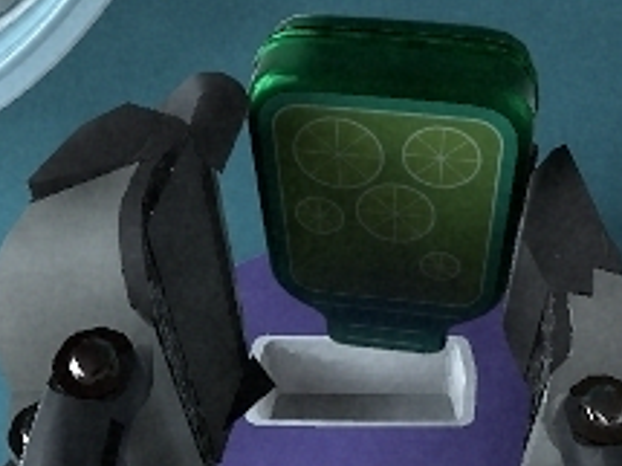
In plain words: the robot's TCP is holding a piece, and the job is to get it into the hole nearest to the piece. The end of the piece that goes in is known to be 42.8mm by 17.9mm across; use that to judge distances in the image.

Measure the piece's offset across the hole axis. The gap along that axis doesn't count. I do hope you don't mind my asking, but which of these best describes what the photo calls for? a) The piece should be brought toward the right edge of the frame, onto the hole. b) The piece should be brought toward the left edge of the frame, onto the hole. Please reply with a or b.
b
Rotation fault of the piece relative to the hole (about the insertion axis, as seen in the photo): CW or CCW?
CW
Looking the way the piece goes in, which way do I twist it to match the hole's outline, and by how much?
Counterclockwise, 7°
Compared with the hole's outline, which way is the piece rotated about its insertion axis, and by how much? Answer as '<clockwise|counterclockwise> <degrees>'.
clockwise 7
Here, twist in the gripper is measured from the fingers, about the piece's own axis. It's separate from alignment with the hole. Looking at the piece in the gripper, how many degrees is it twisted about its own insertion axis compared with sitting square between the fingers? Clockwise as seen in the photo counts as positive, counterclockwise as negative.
6°
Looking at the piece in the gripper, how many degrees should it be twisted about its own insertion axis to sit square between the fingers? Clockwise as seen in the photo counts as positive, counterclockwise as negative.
-6°
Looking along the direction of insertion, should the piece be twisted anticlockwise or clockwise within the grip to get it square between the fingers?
anticlockwise
